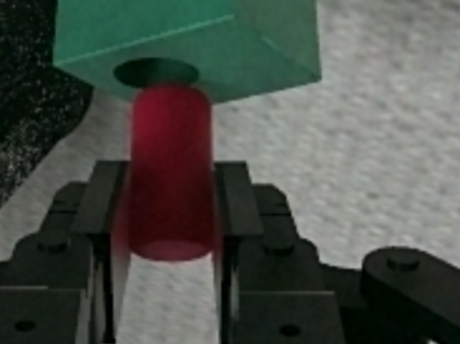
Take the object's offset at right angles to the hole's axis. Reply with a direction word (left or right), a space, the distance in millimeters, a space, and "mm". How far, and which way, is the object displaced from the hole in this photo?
right 3.4 mm
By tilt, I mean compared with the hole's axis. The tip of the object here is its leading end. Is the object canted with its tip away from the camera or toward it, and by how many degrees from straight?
Tip away from the camera, 10°
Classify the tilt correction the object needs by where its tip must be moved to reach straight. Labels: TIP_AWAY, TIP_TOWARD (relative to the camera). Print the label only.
TIP_TOWARD
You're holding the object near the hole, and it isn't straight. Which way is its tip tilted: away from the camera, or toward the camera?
away
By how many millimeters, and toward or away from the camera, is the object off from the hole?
8.0 mm away from the camera.
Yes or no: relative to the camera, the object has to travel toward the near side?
Yes
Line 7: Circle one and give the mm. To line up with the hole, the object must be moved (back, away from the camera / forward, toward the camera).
Forward, toward the camera, 8.0 mm
